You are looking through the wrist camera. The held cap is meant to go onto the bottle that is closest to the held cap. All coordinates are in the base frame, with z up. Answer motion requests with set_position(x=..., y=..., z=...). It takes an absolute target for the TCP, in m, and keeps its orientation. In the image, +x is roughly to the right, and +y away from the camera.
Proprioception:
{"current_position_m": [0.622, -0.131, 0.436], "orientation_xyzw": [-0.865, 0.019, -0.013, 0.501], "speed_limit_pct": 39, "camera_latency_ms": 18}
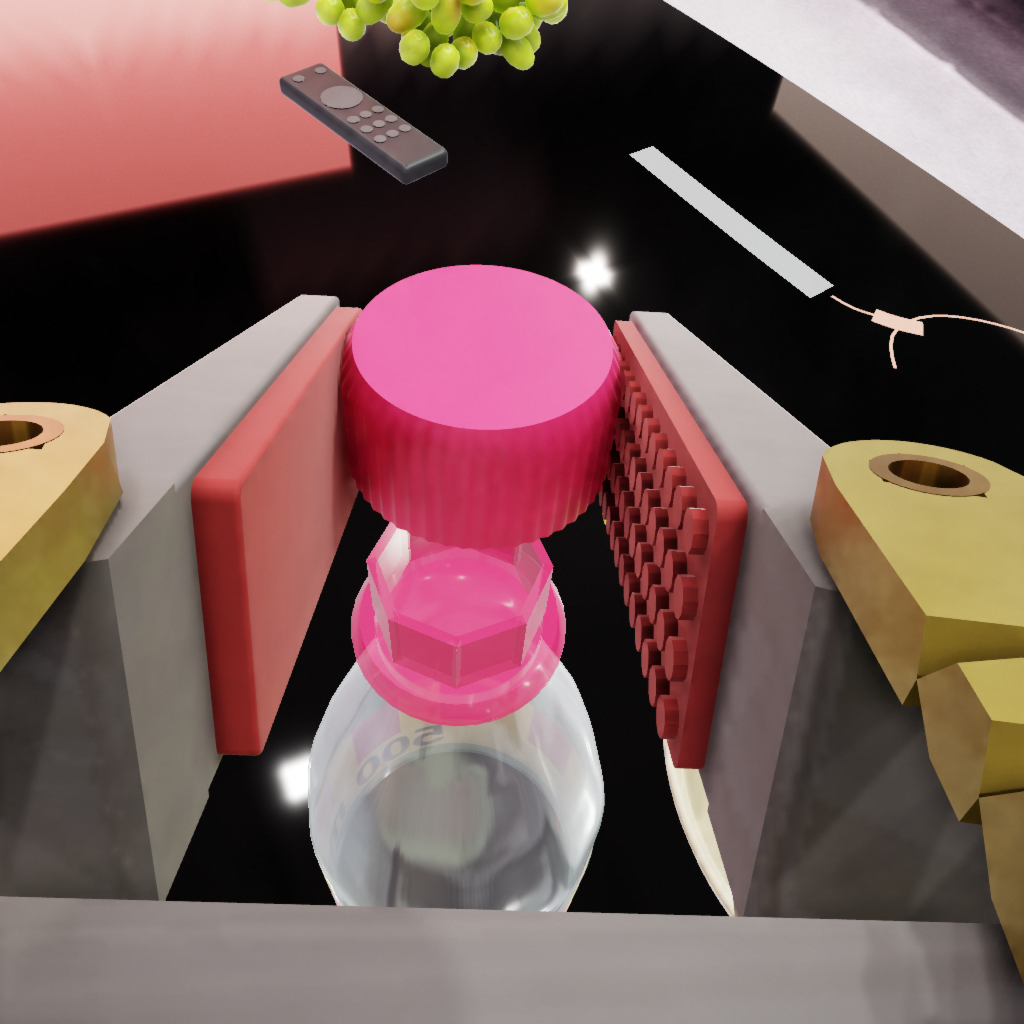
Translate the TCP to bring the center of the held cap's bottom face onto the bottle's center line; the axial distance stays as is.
set_position(x=0.620, y=-0.133, z=0.436)

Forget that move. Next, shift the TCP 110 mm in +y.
set_position(x=0.622, y=-0.021, z=0.436)
